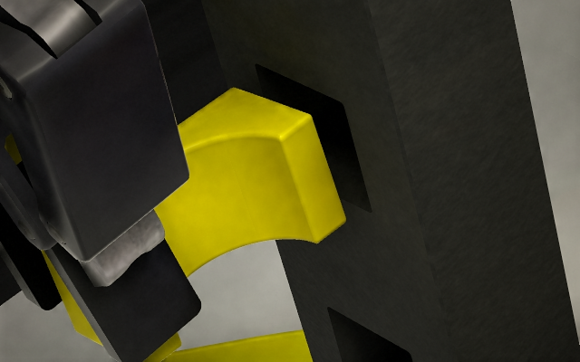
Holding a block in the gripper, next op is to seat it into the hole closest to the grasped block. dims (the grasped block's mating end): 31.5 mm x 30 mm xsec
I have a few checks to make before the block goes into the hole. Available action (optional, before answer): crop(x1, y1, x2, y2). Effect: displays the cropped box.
crop(90, 0, 400, 310)
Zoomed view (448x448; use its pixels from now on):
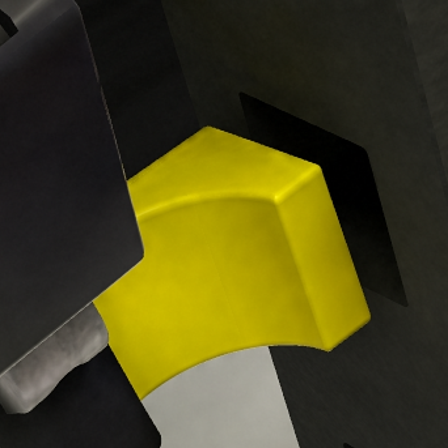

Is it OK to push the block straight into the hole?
Not yet. Roll the block 5.2 degrees clockwise, as seen from its tail end. Then push it straight in.

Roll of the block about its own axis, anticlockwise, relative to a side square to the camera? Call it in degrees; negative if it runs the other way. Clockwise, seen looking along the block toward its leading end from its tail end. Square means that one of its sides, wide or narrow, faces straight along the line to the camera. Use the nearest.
-35.3

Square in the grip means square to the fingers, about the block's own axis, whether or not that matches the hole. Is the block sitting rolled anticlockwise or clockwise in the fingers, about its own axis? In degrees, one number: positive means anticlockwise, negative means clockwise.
-1.0
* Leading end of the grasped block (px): (290, 221)
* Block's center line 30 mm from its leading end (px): (149, 324)
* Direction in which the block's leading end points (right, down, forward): [0.73, -0.54, 0.43]
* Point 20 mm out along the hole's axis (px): (229, 267)
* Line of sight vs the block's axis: 64.1 degrees
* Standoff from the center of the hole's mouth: 6.4 mm
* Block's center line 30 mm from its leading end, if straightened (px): (149, 325)
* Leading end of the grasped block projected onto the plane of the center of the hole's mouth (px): (320, 199)
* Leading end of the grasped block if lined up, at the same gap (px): (292, 221)
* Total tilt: 0.9 degrees
